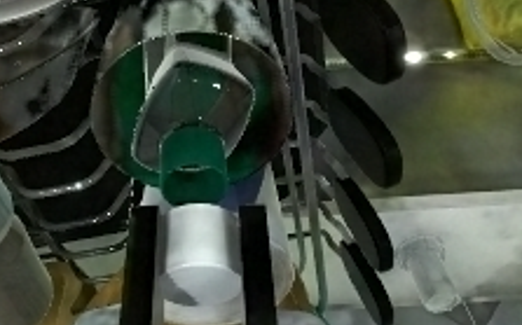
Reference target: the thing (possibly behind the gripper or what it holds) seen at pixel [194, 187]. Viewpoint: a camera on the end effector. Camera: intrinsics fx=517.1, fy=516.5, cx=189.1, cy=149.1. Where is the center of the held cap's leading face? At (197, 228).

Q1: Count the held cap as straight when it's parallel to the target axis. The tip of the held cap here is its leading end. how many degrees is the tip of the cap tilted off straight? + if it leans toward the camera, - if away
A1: +6°
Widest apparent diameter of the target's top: 69 px
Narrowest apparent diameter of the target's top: 48 px
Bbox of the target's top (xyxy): [159, 162, 228, 210]

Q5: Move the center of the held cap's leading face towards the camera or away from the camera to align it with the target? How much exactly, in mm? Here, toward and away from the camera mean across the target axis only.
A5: Towards, 2.7 mm

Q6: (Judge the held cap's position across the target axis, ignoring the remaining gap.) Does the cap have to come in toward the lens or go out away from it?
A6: in
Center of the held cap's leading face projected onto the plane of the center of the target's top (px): (196, 193)

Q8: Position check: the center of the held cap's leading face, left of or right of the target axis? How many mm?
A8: Right, 0.4 mm
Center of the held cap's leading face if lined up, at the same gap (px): (196, 221)
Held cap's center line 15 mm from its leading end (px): (199, 276)
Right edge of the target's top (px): (229, 185)
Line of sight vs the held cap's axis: 56 degrees
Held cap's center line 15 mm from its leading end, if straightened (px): (200, 273)
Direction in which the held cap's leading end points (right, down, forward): [-0.01, -0.74, 0.67]
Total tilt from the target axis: 6 degrees
